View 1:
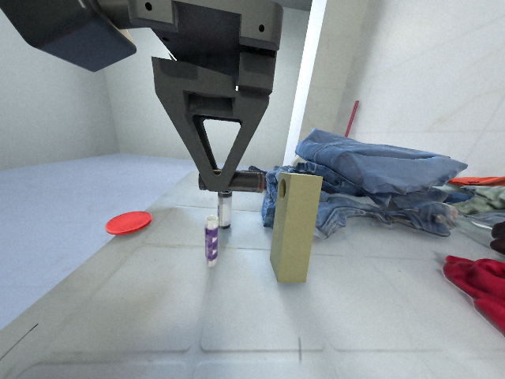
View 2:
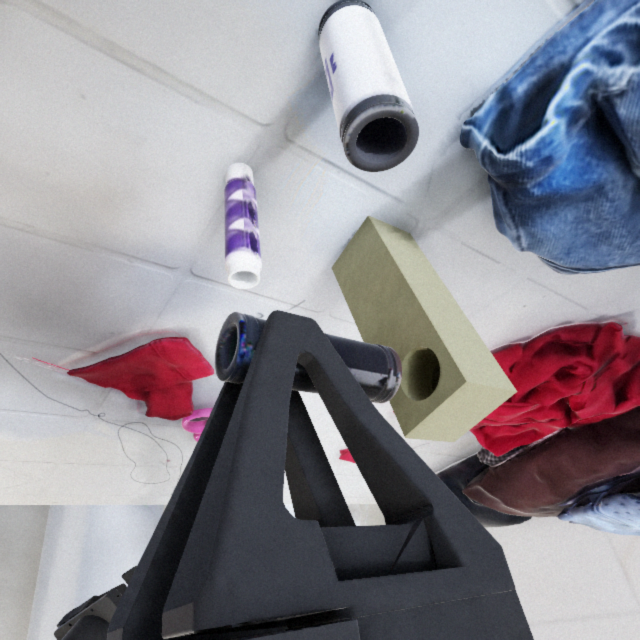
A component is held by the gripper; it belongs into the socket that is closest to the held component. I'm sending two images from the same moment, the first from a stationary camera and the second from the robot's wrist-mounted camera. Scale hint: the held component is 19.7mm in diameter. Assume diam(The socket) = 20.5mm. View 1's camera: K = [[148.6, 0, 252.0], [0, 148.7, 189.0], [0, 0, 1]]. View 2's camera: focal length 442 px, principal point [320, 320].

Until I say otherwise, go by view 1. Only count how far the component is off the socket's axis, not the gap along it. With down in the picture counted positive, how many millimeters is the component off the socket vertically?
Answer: -4.6 mm

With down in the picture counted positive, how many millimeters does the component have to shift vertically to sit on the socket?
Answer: 4.6 mm

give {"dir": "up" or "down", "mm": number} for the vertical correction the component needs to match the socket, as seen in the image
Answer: {"dir": "down", "mm": 4.6}
